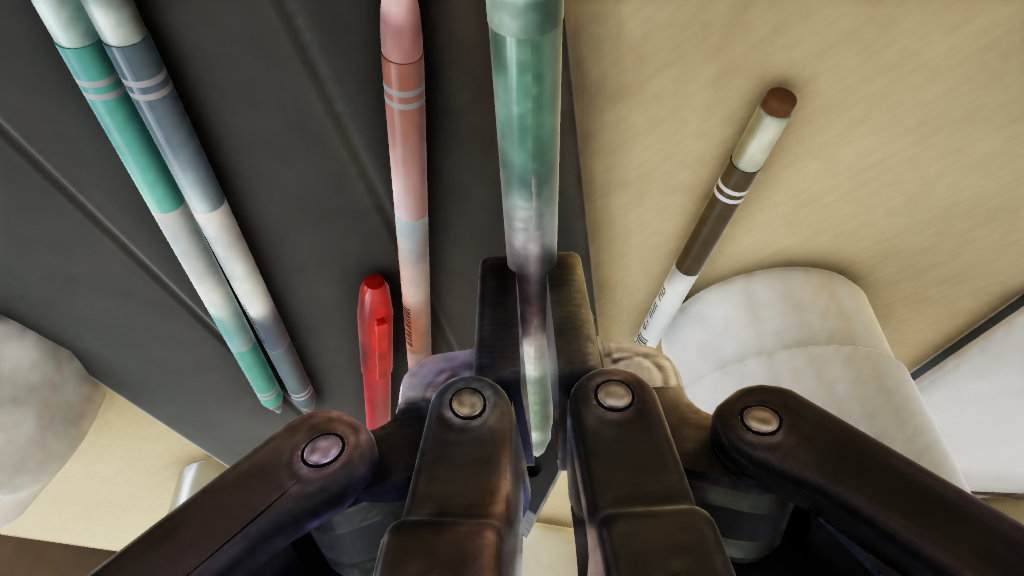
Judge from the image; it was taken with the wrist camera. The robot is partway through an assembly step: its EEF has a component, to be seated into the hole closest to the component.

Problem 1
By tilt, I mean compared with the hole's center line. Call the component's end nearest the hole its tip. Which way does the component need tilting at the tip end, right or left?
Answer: Left

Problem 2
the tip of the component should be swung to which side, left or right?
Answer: left

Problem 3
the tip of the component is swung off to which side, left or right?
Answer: right

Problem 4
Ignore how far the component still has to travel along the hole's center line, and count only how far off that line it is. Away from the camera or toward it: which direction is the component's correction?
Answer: Away from the camera.

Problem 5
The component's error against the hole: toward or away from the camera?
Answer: Toward

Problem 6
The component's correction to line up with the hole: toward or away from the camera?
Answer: Away

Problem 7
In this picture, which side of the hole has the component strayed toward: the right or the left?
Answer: It has strayed toward the right.

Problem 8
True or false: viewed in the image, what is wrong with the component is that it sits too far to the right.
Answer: True

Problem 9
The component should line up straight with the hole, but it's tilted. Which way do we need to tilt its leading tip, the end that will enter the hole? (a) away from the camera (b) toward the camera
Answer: b

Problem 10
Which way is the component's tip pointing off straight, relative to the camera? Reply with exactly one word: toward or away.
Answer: away
